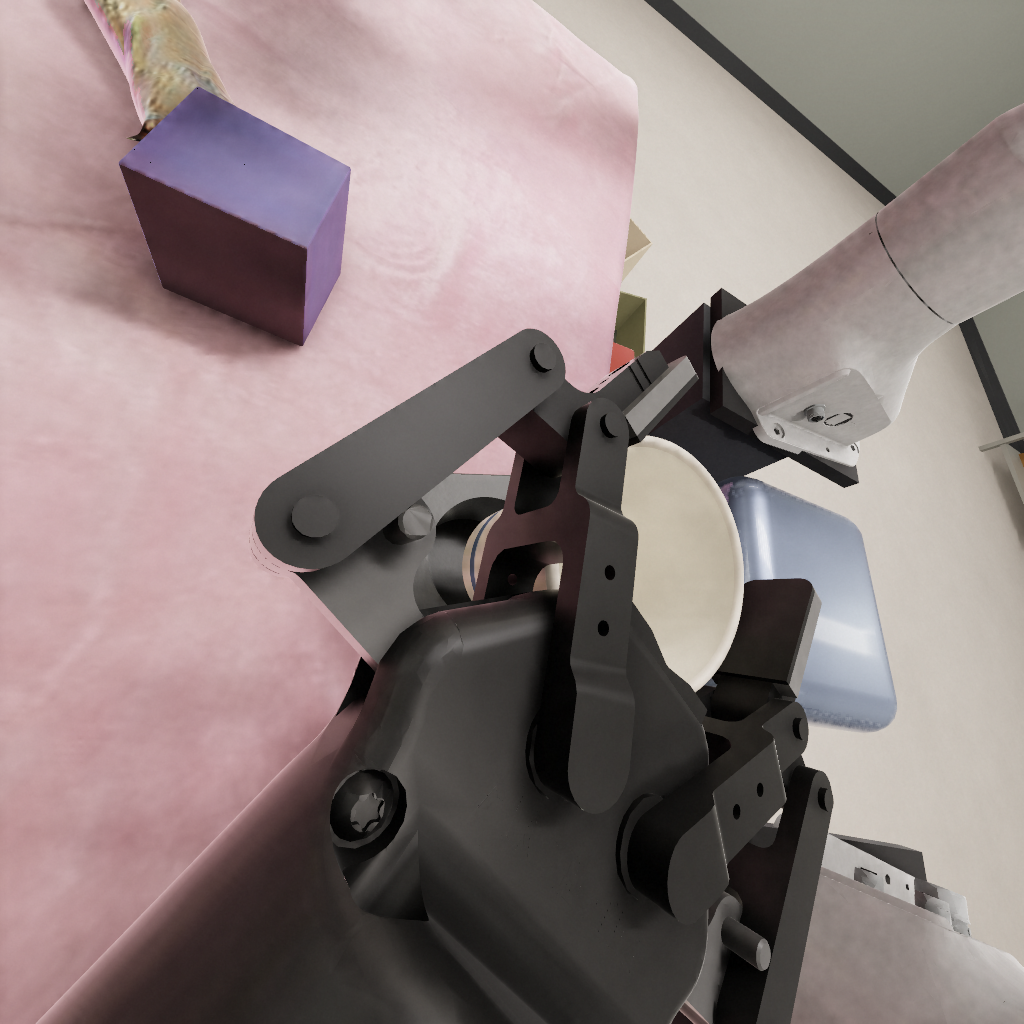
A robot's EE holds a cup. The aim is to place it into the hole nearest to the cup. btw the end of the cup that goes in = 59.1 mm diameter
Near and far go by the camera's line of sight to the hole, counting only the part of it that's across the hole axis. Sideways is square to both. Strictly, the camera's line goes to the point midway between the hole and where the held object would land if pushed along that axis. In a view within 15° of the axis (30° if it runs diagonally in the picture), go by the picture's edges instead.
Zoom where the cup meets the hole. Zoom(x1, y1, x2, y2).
zoom(380, 430, 710, 760)
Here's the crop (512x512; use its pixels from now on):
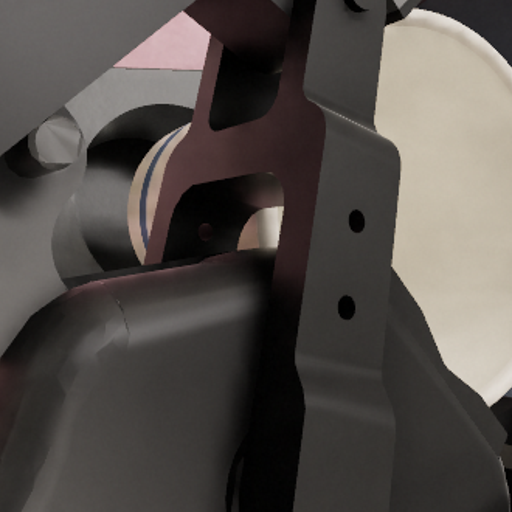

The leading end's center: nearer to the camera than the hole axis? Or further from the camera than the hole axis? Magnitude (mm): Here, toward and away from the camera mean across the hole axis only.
2.5 mm further

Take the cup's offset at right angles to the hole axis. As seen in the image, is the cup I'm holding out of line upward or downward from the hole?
downward

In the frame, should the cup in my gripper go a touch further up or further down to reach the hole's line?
up

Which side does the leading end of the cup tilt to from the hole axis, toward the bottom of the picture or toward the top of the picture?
Up

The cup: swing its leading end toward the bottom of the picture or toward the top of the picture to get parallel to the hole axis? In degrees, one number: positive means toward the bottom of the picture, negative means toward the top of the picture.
11.5
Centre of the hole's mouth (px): (175, 199)
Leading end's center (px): (210, 211)
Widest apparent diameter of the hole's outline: 204 px
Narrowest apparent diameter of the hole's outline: 185 px
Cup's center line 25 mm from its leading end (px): (256, 211)
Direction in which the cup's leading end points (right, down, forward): [-0.47, 0.12, 0.87]
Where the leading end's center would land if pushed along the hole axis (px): (193, 219)
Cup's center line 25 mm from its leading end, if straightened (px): (250, 192)
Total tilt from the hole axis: 11.6°
